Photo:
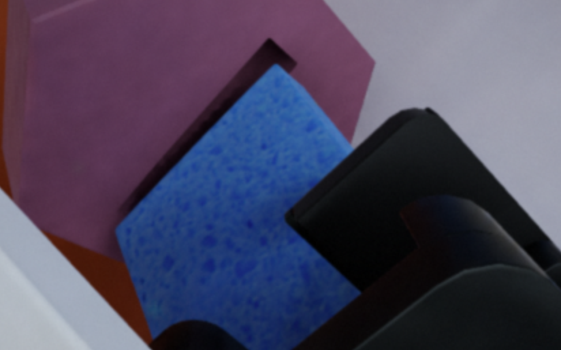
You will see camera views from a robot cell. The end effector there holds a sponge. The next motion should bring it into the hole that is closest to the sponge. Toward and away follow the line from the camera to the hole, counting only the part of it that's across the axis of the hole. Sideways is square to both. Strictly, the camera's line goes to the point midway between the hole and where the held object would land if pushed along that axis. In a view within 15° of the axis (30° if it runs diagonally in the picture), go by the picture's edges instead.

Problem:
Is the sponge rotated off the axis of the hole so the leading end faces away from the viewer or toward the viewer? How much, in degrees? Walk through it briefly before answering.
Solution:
If it were straight, the sponge would be seen about 40° from end-on
It's seen about 43° from end-on
Its tail end leans 43 - 40 = 3° away from the viewer, so its leading end points toward the viewer
Answer: 3° toward
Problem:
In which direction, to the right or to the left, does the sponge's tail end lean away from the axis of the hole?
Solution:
Left
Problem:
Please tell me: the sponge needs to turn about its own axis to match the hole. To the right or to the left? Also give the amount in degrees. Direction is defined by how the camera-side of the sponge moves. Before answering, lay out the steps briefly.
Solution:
Across its leading end, its midline runs from (128, 234) to (285, 73)
Matched to the hole, that would run from (127, 234) to (286, 74)
So it's rolled about 1° to the left
Answer: 1° right
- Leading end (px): (202, 159)
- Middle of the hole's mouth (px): (203, 139)
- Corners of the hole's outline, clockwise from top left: (269, 36), (298, 63), (149, 225), (115, 209)
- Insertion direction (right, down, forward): [-0.38, -0.64, 0.66]
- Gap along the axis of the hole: 9.5 mm
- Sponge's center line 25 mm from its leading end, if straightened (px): (231, 206)
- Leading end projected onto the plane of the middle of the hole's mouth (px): (192, 143)
